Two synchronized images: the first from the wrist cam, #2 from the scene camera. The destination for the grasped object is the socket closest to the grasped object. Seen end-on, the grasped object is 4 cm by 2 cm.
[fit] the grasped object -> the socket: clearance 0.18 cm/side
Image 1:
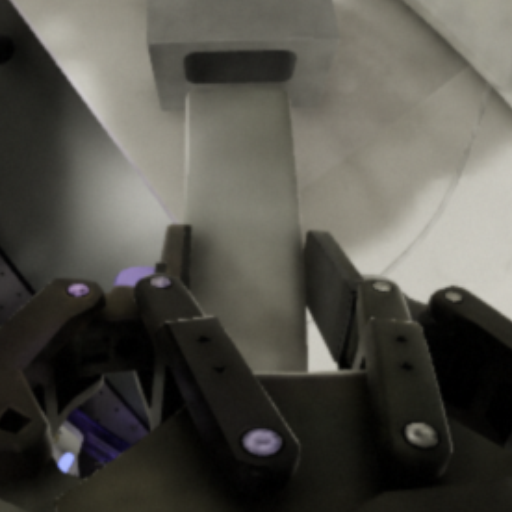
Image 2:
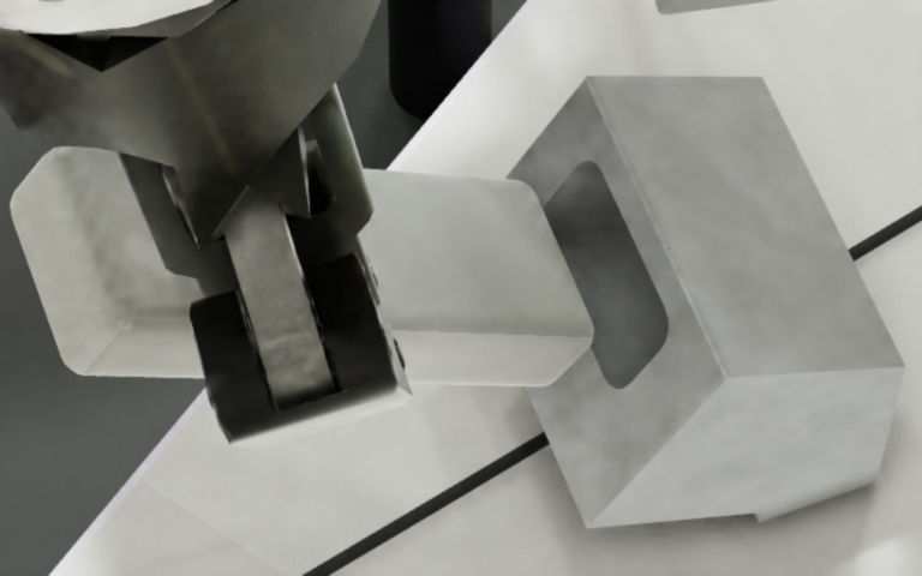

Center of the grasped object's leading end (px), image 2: (544, 283)
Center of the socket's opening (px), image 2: (602, 274)
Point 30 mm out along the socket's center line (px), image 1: (244, 136)
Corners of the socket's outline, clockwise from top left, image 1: (182, 52), (298, 50), (291, 82), (186, 84)
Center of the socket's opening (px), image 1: (239, 67)
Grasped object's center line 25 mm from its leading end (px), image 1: (239, 153)
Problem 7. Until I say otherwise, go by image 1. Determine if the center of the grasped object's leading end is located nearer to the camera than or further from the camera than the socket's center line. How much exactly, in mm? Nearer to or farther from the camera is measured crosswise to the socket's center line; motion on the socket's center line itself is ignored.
5 mm further
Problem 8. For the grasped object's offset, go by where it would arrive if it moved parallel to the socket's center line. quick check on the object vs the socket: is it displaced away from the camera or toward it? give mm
away from the camera, 5 mm
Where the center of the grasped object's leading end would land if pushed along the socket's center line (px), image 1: (235, 74)
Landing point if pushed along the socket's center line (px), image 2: (587, 282)
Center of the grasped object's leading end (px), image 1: (237, 97)
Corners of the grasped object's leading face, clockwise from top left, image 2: (535, 181), (604, 338), (554, 387), (487, 231)
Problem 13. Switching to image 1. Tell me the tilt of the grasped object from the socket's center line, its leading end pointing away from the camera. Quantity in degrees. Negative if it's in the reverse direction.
6
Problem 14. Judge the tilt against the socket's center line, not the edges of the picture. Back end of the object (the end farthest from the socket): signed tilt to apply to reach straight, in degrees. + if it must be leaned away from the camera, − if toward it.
6°
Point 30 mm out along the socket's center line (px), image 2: (479, 279)
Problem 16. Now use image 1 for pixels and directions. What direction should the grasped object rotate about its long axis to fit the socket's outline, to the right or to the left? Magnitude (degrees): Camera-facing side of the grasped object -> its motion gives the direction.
0°
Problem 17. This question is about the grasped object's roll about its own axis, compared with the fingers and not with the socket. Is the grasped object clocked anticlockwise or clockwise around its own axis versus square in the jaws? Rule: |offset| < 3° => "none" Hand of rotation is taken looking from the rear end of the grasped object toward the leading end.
Anticlockwise
